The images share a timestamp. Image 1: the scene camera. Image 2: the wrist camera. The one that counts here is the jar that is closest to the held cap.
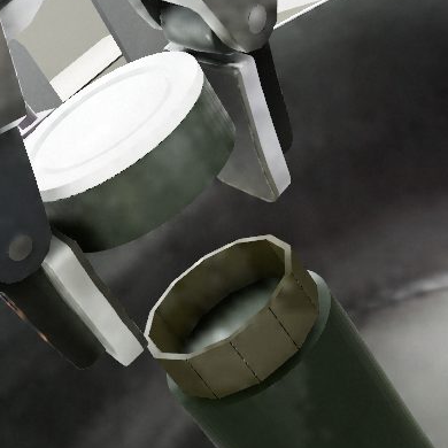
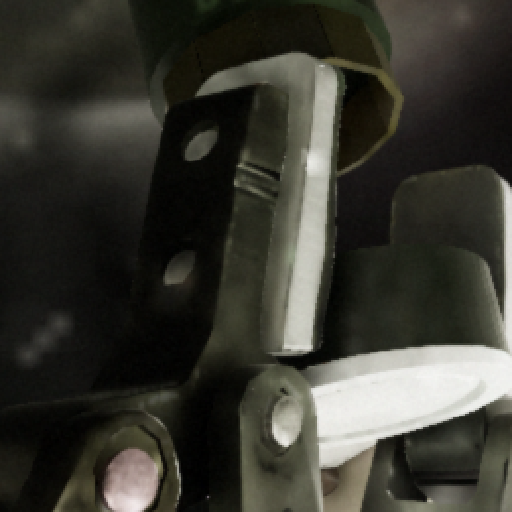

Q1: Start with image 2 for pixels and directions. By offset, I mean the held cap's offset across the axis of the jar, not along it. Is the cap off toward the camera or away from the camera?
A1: away from the camera
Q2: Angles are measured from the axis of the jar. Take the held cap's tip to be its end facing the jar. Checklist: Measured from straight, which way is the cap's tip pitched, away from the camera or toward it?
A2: The tip is pitched 3° toward the camera.
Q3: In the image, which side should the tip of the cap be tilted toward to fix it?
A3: Left
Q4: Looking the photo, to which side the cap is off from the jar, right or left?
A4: Right
